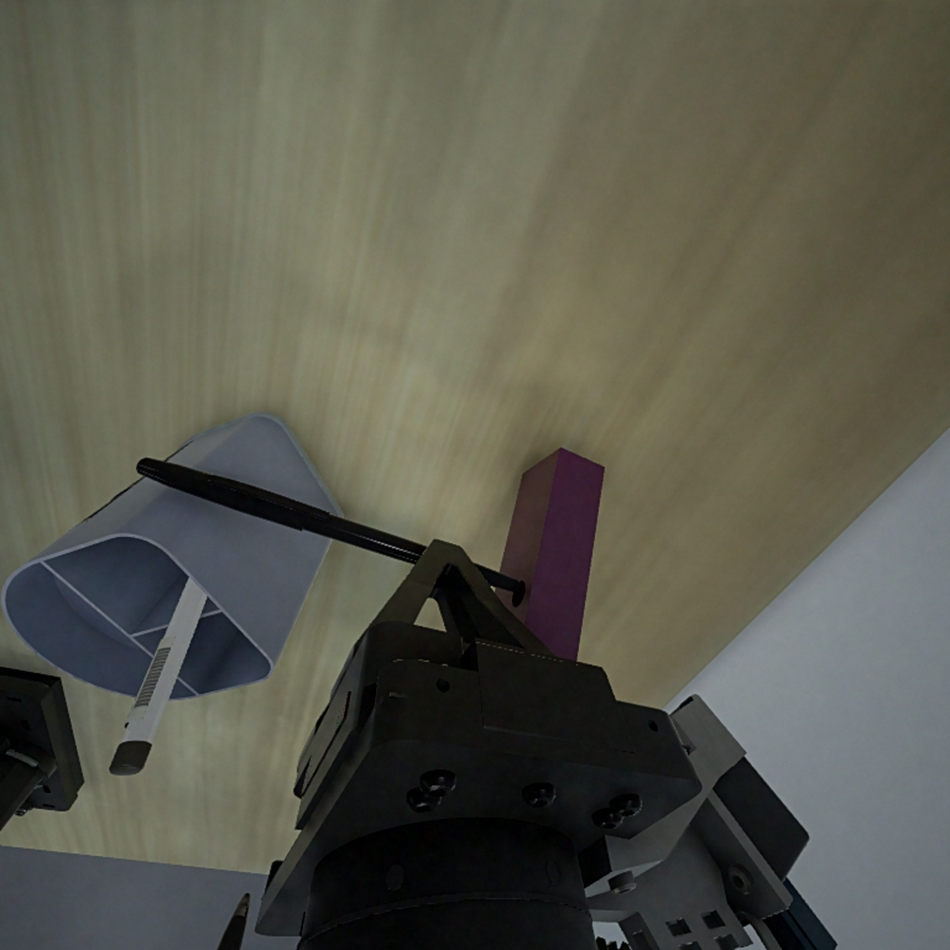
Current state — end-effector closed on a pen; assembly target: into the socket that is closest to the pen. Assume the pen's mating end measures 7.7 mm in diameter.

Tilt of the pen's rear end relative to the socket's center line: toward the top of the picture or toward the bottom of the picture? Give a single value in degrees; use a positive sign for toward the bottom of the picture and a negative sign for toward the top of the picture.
+1
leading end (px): (518, 586)
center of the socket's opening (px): (518, 593)
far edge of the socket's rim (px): (513, 591)
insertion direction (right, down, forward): [0.90, 0.37, 0.23]
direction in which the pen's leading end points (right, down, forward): [0.91, 0.35, 0.23]
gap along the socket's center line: 2 mm
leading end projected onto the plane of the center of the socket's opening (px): (521, 588)
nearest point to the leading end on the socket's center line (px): (515, 592)
